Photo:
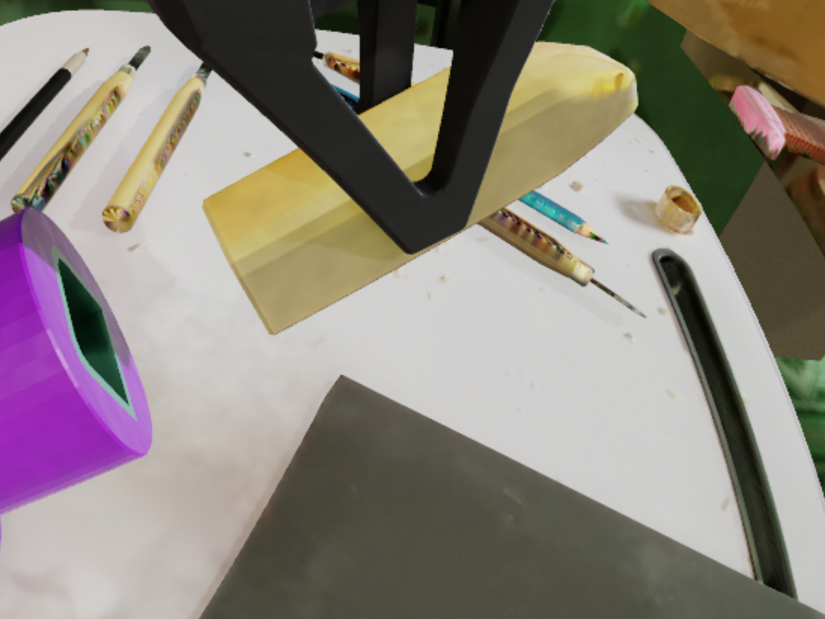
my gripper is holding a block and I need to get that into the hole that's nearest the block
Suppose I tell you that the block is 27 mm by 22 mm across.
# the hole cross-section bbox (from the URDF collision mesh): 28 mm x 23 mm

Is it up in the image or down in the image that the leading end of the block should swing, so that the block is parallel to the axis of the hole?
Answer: up
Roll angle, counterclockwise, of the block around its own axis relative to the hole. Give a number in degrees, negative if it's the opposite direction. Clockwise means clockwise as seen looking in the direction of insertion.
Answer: -13
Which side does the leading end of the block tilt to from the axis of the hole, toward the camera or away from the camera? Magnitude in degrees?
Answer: away, 2°
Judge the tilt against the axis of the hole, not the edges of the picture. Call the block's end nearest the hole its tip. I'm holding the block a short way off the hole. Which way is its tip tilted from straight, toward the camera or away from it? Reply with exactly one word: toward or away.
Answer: away
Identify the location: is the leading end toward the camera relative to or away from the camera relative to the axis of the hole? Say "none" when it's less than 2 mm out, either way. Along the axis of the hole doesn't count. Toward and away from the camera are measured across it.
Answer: away
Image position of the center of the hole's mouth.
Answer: (91, 328)
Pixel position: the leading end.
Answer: (232, 263)
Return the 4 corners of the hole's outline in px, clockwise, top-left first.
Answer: (54, 250), (101, 307), (129, 406), (79, 354)
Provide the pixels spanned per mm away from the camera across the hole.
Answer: 1.1
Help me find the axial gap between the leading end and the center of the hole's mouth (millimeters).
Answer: 31.9 mm
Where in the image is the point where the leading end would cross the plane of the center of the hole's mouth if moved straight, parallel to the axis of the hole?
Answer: (97, 329)
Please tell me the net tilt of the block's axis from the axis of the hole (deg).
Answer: 3°
